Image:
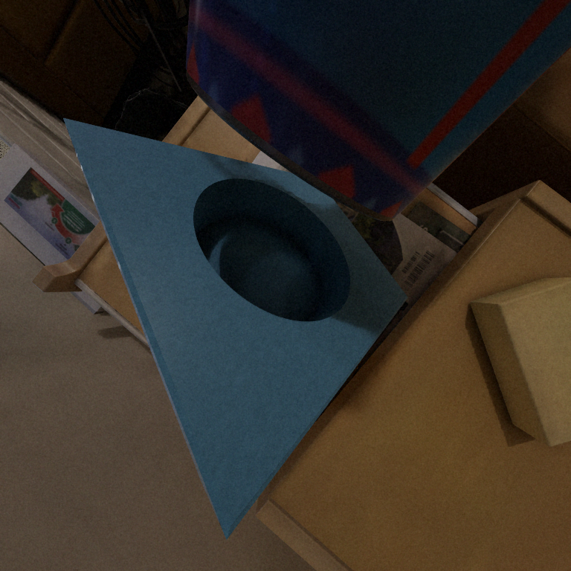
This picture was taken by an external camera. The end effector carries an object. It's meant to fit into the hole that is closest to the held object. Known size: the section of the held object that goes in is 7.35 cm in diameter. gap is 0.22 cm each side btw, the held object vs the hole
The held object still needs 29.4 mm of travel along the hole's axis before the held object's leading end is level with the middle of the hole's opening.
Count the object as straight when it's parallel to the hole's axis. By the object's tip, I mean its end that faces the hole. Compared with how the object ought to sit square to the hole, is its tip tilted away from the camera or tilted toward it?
Toward it

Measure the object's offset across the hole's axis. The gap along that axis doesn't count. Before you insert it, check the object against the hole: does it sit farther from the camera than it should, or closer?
Farther

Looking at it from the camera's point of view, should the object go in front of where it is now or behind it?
front

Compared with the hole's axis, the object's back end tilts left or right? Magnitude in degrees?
left, 4.7°
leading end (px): (307, 153)
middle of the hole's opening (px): (288, 240)
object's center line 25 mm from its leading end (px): (361, 44)
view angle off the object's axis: 83.4°
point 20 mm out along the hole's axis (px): (315, 204)
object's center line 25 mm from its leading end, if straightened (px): (368, 47)
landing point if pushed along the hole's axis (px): (270, 217)
